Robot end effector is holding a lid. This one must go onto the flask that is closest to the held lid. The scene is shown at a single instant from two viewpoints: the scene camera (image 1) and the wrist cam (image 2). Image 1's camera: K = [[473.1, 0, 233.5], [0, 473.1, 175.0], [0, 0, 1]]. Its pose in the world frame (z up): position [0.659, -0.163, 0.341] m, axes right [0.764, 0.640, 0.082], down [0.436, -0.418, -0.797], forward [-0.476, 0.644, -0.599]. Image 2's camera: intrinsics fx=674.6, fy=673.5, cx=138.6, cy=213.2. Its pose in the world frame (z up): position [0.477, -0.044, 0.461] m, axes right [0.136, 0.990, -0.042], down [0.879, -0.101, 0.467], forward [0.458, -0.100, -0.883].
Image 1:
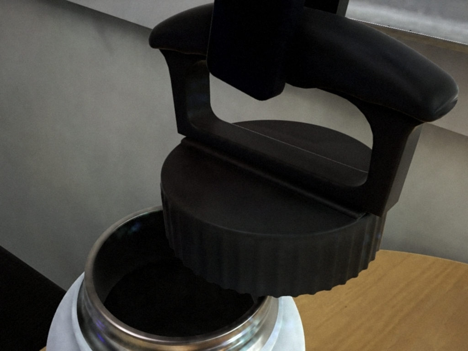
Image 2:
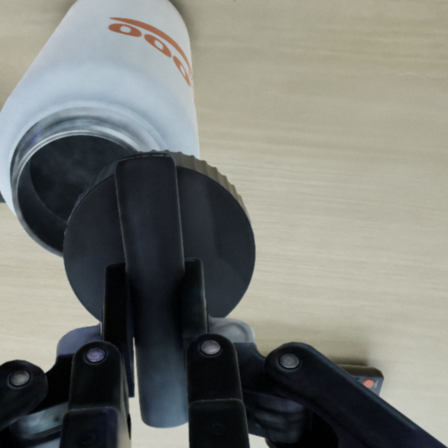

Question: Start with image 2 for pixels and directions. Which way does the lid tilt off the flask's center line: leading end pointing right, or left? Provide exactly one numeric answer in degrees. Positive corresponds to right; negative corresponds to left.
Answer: 1
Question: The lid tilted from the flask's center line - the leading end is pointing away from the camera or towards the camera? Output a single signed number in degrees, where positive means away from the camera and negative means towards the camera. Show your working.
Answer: If it were straight, the lid would be seen about 30° from end-on
It's seen about 22° from end-on
Its rear end leans 30 - 22 = 8° towards the camera, so its leading end points away from the camera
Answer: 8
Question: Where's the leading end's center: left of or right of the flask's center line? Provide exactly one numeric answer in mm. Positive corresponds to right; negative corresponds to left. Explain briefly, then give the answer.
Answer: Leading end at (159, 236), flask at (85, 199)
Gap along the axis ≈ 9.0 mm
Pushed straight on, it lands at (160, 224)
Its miss has a component of 77.1 px right
Scale that way ≈ 2.57 px/mm
Offset = 77.1 / 2.57 = 30.0 mm
Answer: 30.0
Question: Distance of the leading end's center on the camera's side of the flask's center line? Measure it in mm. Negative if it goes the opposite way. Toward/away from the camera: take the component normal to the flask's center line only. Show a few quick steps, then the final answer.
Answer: Image 2: leading end at (159, 236), flask at (85, 199)
Image 1: leading end at (272, 220), flask at (180, 261)
Let g be the gap along the axis, d the offset away from image 2's camera, and s the offset to the right in image 2
s ≈ 30.0 mm
In image 2 it looks 6.7 mm out along the axis: 0.46 g + 0.88 d - 0.11 s = 6.7
In image 1 it looks 13.1 mm out along the axis: 0.68 g - 0.64 d + 0.37 s = 13.1
Solving: g = 9.1 mm, d = 6.6 mm
Answer: -6.6
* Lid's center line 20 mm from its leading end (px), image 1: (274, 167)
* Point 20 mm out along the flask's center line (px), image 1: (181, 213)
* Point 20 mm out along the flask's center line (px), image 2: (79, 224)
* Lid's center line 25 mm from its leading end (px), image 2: (158, 263)
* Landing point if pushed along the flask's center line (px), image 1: (268, 240)
